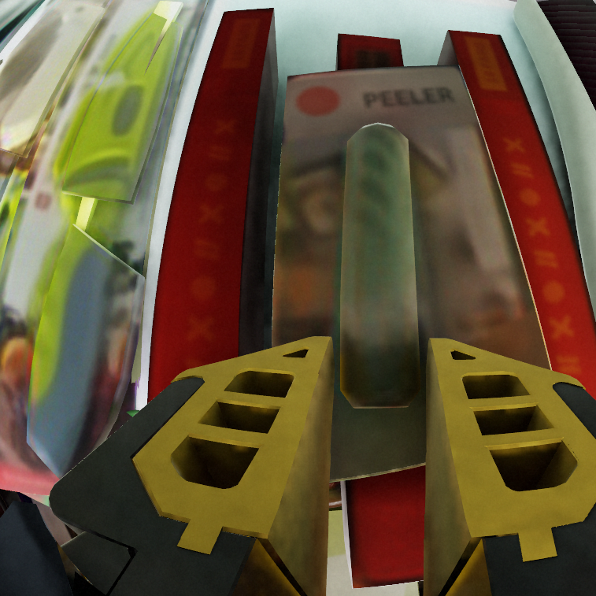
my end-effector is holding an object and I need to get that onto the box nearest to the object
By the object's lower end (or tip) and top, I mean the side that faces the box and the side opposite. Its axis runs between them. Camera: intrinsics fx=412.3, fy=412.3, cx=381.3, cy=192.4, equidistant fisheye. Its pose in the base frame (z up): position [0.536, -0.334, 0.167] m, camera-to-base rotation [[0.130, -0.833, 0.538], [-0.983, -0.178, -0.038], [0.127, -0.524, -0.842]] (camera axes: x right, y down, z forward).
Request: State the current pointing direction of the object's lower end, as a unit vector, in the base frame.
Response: [0.01, -0.12, -0.99]
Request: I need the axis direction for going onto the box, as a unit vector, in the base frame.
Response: [0.00, 0.00, -1.00]
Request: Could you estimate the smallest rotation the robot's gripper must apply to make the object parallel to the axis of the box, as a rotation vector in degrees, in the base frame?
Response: [7, 1, 0]
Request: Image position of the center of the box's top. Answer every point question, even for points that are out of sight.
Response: (382, 241)
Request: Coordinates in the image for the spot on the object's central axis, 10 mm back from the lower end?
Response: (385, 216)
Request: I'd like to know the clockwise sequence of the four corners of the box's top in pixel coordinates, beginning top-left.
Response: (335, 33), (400, 36), (462, 575), (351, 590)
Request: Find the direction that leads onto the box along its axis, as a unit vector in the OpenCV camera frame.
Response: [-0.13, 0.52, 0.84]
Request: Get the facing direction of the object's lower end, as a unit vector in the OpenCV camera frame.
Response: [0.00, 0.53, 0.85]
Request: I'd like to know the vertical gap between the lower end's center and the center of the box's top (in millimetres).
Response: 6.4 mm
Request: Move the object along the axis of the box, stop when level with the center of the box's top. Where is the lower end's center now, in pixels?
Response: (382, 242)
